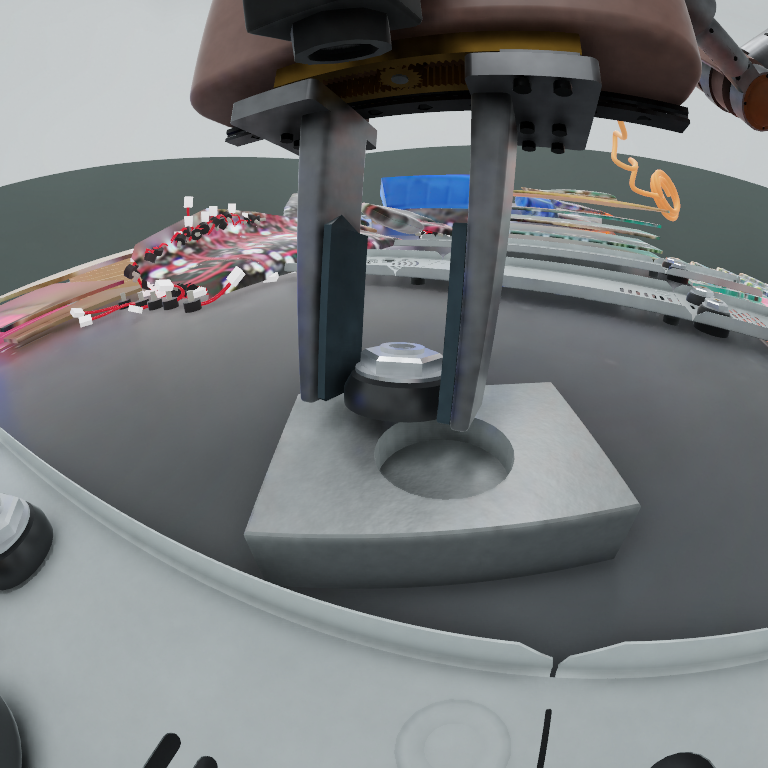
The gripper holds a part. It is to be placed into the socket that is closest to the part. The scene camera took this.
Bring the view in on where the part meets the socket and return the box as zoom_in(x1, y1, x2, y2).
zoom_in(200, 240, 510, 550)
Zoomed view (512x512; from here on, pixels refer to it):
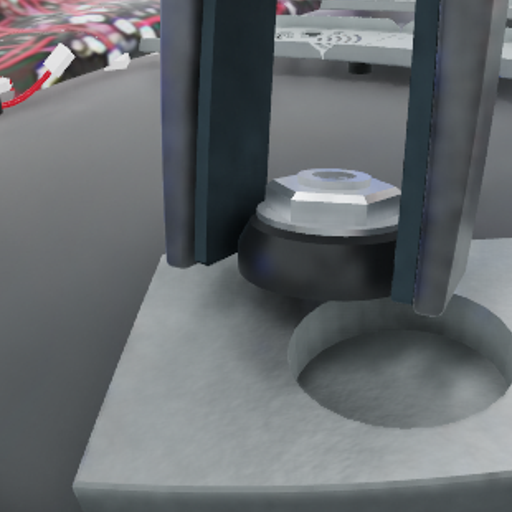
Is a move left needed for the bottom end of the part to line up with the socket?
no
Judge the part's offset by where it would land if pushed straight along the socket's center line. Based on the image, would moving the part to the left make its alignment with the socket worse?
Yes
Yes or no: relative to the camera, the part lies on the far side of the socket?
Yes
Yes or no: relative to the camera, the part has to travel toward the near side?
Yes
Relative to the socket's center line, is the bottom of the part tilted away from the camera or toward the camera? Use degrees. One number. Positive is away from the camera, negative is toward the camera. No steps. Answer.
-11.5
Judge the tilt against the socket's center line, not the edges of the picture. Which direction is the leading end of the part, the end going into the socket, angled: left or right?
left
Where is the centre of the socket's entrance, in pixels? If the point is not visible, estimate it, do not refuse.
[404, 346]
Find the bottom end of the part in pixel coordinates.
[330, 267]
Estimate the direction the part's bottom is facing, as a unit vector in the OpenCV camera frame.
[-0.03, 0.96, 0.28]
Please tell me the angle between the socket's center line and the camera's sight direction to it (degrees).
52.7 degrees
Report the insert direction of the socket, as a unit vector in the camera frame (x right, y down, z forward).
[0.05, 0.89, 0.46]
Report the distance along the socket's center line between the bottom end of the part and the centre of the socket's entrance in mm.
4 mm
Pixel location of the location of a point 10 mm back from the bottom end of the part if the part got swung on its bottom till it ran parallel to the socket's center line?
[327, 210]
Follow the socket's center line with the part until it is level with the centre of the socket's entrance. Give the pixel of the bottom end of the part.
[330, 289]
